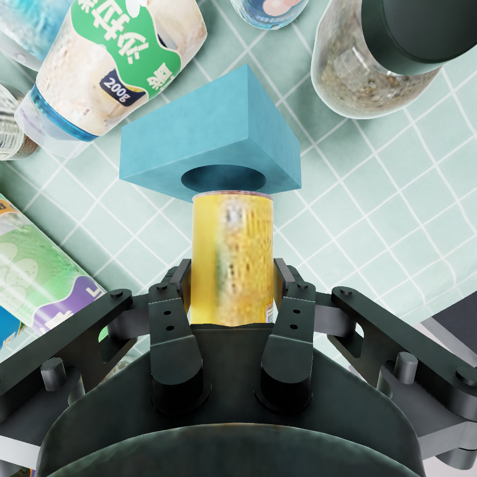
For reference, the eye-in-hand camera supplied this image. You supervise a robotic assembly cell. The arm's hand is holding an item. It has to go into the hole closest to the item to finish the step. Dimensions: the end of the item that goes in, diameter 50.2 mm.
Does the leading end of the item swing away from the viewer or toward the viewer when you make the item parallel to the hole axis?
away
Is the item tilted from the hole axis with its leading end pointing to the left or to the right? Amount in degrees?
1° right
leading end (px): (233,199)
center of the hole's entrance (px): (224,182)
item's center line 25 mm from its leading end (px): (232,239)
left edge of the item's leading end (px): (192,198)
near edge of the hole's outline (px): (223,164)
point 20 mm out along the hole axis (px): (224,214)
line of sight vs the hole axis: 70°
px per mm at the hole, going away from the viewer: 0.6
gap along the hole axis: 10.2 mm
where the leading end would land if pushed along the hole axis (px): (233,183)
